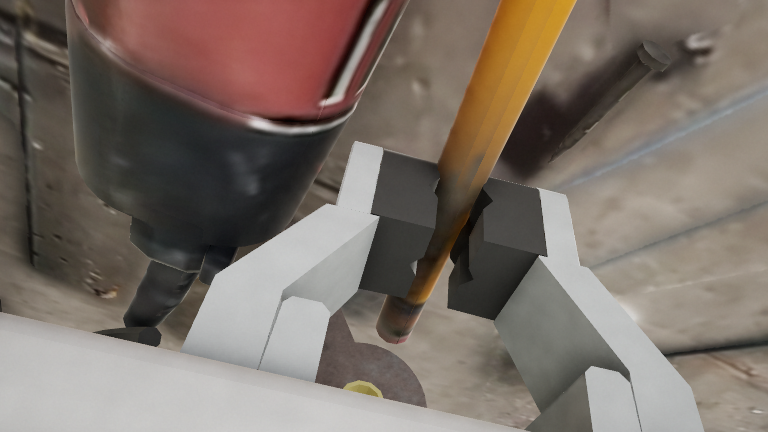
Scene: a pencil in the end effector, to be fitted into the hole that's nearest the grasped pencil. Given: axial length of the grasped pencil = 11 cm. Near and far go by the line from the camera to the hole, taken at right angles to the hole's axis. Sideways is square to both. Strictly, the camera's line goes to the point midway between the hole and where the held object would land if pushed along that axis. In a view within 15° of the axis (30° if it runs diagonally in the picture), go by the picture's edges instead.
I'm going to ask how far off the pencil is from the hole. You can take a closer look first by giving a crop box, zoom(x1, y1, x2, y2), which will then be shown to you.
zoom(200, 162, 470, 432)
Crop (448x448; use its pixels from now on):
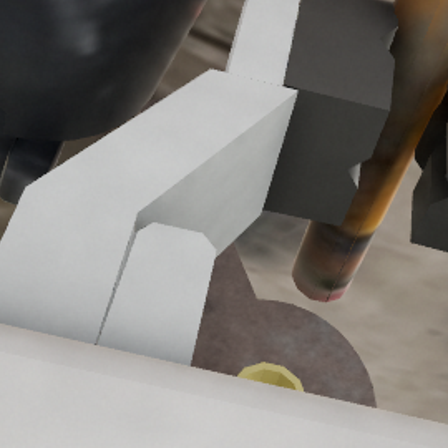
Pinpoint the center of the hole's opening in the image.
(267, 401)
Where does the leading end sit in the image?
(317, 282)
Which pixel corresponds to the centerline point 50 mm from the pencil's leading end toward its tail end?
(428, 31)
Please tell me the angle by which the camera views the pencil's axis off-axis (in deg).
32°
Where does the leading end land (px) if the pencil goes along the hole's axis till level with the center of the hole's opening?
(277, 378)
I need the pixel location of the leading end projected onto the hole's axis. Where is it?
(306, 307)
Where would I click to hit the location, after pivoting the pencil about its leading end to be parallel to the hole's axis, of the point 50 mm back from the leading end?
(423, 28)
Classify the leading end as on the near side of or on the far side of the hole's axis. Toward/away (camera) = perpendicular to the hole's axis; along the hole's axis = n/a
Far side
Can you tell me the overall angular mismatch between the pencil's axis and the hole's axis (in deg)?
1°
